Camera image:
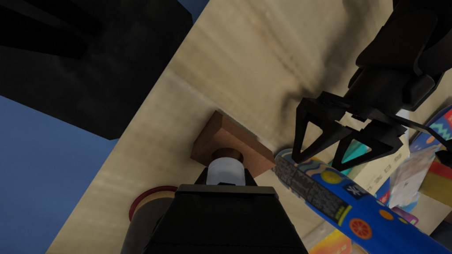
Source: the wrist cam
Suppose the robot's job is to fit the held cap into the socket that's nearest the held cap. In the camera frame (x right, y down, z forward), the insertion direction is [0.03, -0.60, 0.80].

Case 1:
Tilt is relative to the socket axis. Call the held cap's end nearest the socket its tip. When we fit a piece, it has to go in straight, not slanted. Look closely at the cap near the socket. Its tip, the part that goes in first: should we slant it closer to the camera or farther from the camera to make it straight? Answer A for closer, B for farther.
A
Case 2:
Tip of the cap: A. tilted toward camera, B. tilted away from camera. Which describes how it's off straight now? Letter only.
B
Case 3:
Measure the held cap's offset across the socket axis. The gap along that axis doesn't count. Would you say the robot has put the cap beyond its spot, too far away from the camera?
No
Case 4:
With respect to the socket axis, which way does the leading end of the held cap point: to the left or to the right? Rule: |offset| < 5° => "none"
none
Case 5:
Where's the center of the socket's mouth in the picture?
(227, 159)
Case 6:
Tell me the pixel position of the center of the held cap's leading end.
(226, 169)
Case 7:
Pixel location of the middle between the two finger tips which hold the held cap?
(226, 171)
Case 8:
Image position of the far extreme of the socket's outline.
(226, 169)
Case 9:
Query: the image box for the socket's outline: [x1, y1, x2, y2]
[210, 147, 243, 169]
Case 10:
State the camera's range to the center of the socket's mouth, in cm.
19.3 cm
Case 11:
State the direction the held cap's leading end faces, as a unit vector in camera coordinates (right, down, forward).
[0.02, -0.54, 0.84]
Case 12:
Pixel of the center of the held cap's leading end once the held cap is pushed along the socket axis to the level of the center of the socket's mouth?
(226, 155)
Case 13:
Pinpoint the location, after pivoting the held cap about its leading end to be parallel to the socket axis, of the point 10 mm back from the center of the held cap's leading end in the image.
(225, 177)
